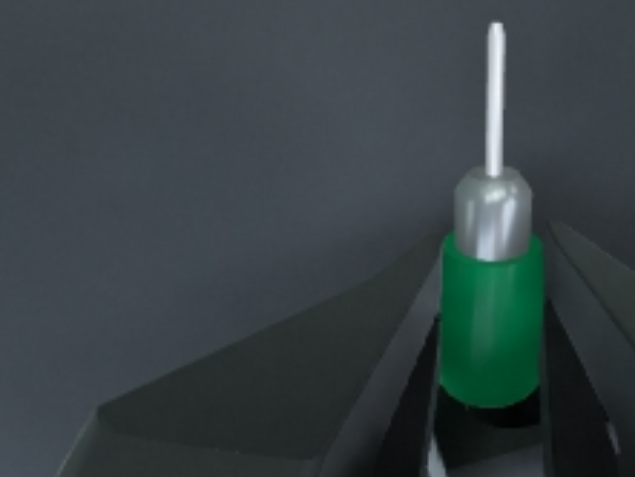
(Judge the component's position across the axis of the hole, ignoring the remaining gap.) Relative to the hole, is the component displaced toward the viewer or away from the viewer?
Away from the viewer
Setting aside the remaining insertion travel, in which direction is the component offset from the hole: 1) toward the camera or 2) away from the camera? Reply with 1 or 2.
2
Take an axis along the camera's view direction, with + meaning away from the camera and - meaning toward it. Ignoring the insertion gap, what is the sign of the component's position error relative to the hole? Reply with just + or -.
+
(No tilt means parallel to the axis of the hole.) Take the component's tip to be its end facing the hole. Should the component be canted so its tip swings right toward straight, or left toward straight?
Right
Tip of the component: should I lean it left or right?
Right.
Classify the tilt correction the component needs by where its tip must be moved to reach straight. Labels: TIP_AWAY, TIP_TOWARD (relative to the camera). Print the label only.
TIP_TOWARD
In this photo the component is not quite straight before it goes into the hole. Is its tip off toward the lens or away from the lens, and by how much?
Away from the lens, 3°
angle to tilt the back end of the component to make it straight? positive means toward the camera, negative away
-3°
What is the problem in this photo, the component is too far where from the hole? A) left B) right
A
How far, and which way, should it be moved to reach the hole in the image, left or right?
4.8 mm right
